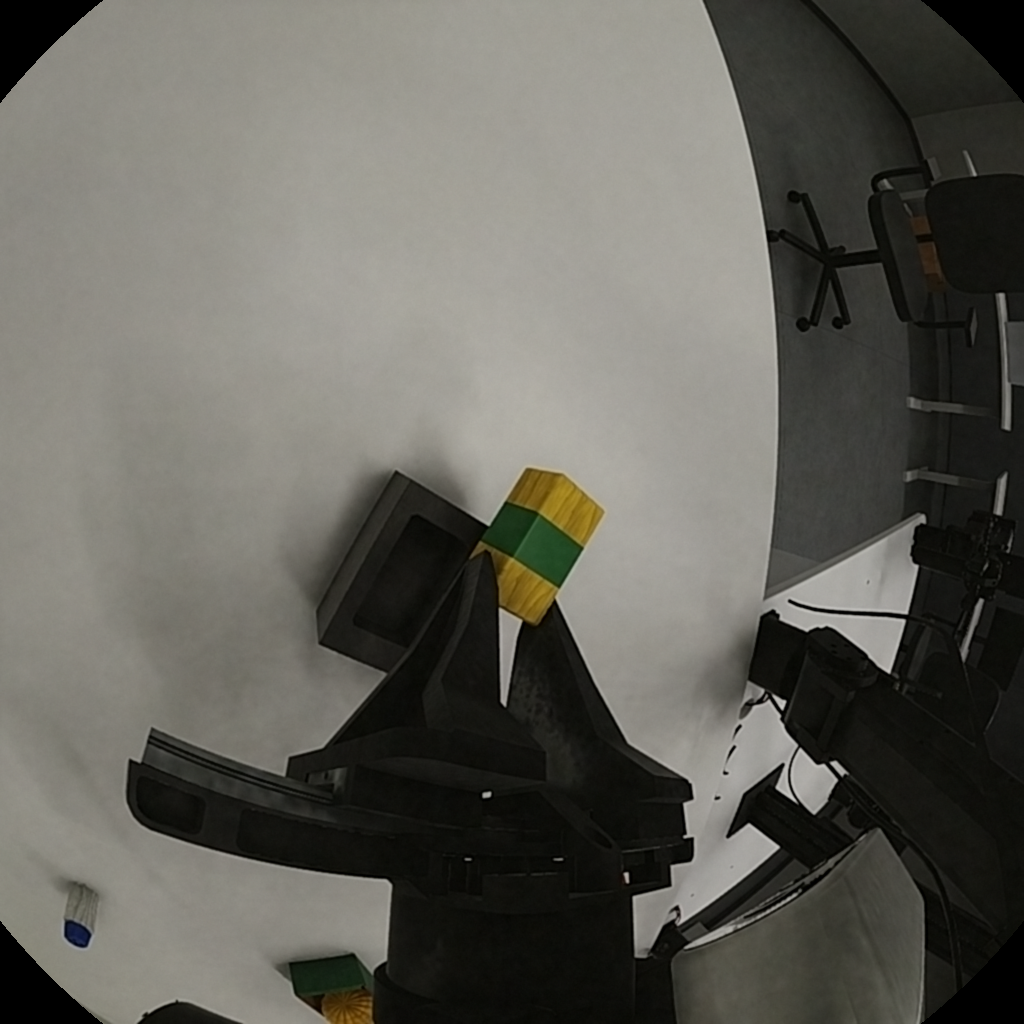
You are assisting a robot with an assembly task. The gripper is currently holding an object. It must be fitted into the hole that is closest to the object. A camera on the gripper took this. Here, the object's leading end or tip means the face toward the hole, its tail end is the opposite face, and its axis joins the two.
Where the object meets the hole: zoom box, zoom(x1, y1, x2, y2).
zoom(220, 360, 620, 760)
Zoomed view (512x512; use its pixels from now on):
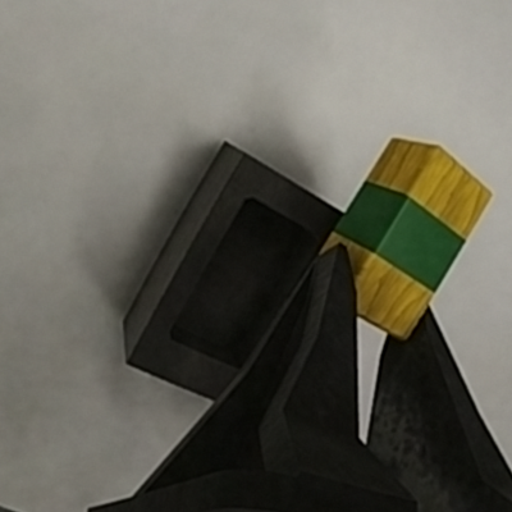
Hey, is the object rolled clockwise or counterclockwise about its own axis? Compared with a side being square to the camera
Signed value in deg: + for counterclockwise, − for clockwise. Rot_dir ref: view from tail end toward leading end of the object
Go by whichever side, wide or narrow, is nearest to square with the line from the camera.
-9
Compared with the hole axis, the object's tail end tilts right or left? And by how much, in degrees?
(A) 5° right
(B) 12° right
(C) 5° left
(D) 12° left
A
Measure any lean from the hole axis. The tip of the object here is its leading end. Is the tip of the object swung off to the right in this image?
No.
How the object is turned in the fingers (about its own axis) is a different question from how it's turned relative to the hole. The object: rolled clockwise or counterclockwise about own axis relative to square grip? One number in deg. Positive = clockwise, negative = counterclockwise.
0
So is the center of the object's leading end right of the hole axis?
Yes
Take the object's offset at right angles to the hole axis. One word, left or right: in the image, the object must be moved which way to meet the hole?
left
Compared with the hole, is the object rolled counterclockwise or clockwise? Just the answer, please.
Clockwise
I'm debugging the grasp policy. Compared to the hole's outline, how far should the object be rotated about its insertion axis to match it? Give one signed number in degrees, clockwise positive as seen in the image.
-3°
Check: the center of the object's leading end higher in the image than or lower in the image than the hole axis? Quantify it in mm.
16 mm higher
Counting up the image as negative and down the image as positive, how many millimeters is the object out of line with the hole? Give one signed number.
-16 mm
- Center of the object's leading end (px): (378, 227)
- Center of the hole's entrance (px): (244, 287)
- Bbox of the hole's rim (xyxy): [166, 194, 322, 371]
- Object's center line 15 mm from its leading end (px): (407, 240)
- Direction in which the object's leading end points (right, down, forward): [-0.50, -0.18, 0.85]
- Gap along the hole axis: 11 mm
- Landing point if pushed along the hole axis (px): (362, 218)
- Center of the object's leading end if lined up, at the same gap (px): (253, 301)
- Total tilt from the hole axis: 5°
